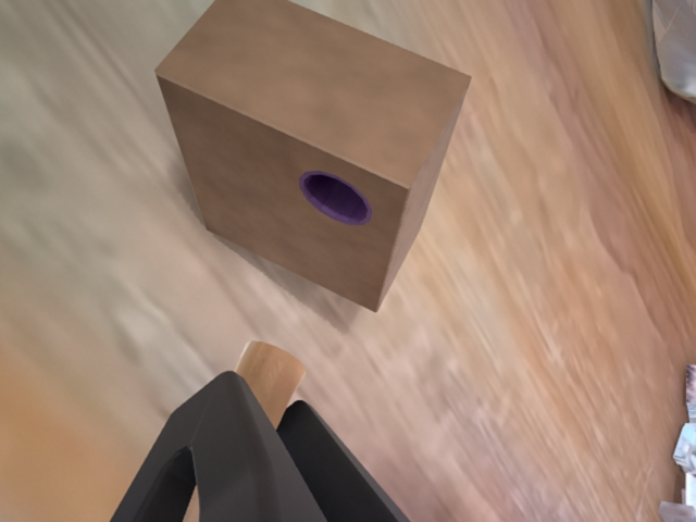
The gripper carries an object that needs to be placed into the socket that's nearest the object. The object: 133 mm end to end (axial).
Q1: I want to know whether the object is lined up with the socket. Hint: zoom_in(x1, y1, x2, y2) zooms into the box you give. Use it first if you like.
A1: zoom_in(190, 100, 490, 400)
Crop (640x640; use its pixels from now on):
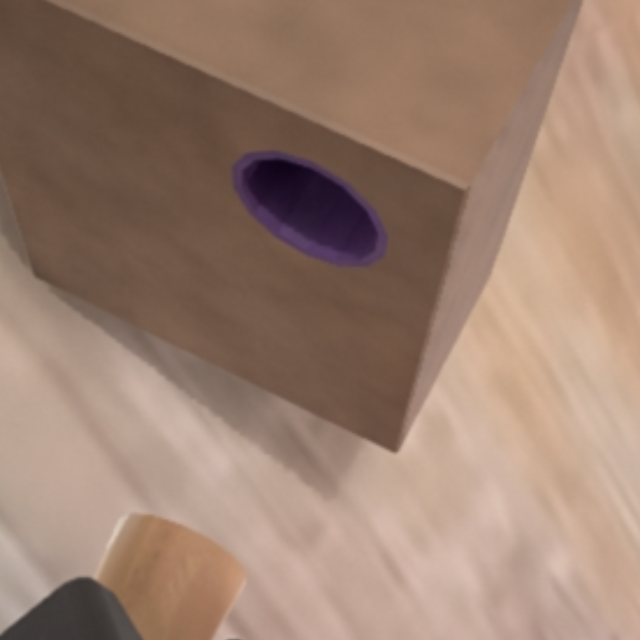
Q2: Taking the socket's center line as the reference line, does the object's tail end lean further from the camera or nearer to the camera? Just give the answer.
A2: Nearer
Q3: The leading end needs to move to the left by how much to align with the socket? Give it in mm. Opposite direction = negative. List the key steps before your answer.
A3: Leading end at (183, 550), socket at (308, 211)
Gap along the axis ≈ 34.3 mm
Pushed straight in, it lands at (362, 241)
Its miss has a component of 61.8 px to the right
Scale that way ≈ 10.51 px/mm
Offset = 61.8 / 10.51 = 5.9 mm
Answer: 5.9
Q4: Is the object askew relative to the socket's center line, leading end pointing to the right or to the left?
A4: Left
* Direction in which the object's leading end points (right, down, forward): [0.38, -0.79, 0.48]
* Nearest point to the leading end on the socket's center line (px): (122, 516)
